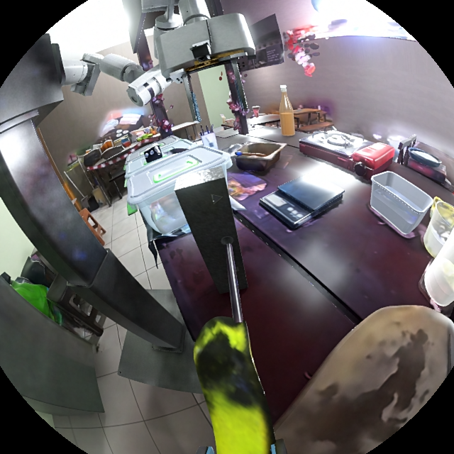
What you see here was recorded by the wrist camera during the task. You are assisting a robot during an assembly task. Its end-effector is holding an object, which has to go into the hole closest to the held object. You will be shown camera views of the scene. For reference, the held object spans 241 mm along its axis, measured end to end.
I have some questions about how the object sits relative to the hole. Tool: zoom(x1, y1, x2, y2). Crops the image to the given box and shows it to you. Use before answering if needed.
zoom(180, 180, 280, 280)
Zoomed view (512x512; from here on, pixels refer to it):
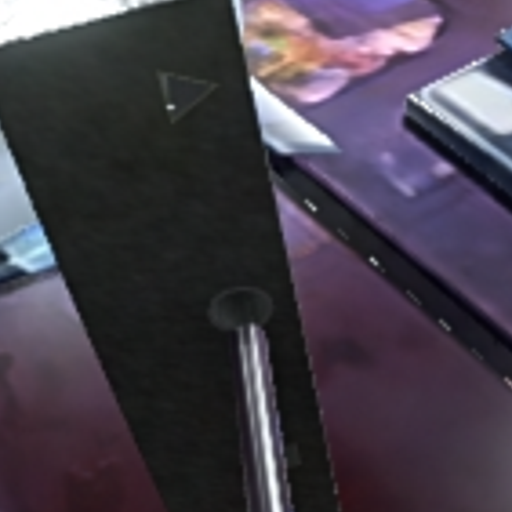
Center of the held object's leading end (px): (247, 337)
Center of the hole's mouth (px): (240, 310)
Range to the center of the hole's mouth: 20.8 cm
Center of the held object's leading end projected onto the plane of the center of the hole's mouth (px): (243, 316)
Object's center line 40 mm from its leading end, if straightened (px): (277, 485)
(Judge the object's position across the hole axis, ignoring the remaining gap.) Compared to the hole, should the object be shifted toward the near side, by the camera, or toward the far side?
Toward the near side, 2.0 mm.
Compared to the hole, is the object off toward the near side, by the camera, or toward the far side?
Toward the far side, 2.0 mm.
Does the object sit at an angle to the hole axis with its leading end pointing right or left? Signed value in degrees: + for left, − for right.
-1.1
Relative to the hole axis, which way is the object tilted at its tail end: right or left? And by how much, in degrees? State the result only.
Left, 1.1°
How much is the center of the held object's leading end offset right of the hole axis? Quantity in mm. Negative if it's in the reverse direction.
0.2
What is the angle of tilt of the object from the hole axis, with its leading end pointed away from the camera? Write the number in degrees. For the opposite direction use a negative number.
2.5
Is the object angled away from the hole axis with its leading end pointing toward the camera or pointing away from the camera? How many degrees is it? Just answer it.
Away, 2.5°
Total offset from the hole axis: 2.1 mm
